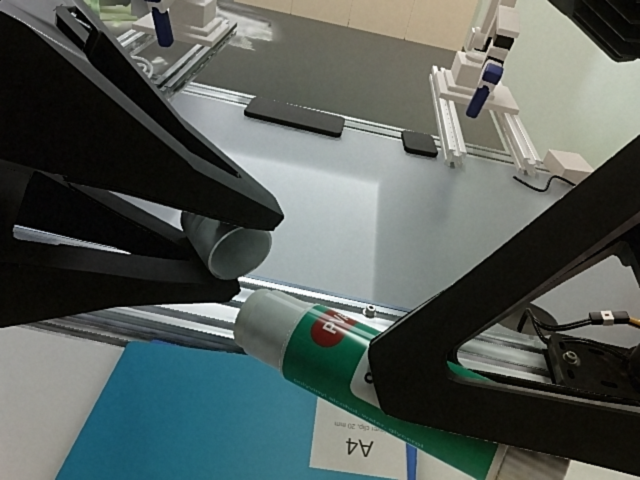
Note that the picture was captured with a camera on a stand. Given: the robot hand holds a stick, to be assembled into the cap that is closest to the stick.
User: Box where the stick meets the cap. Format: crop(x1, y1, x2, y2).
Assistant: crop(80, 150, 410, 480)
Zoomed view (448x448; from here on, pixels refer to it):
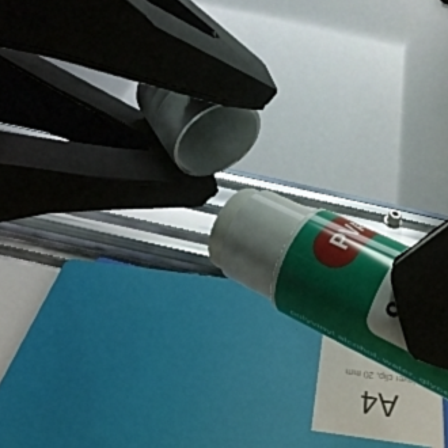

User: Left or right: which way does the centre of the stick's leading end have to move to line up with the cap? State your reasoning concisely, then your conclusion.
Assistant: Leading end at (232, 225), cap at (218, 139)
Gap along the axis ≈ 19.0 mm
Pushed straight in, it lands at (189, 160)
Its miss has a component of 36.1 px left
Scale that way ≈ 5.02 px/mm
Offset = 36.1 / 5.02 = 7.2 mm
Final answer: Right

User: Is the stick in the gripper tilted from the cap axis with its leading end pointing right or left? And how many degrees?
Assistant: 26° left

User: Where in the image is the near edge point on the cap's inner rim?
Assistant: (202, 114)

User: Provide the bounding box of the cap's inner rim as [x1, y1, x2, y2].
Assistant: [178, 104, 256, 173]

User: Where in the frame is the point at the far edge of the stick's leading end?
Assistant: (244, 243)

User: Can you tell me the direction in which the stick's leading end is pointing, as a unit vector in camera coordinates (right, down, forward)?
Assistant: [-0.85, -0.33, 0.41]

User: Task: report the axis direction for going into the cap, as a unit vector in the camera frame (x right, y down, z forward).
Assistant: [-0.54, -0.61, 0.59]

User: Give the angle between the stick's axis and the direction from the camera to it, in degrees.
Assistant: 62

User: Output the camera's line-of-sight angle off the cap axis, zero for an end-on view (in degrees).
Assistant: 50

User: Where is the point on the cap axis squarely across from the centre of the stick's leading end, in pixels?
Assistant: (263, 202)

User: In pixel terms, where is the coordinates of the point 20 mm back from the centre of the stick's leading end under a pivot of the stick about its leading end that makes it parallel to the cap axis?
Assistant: (286, 307)
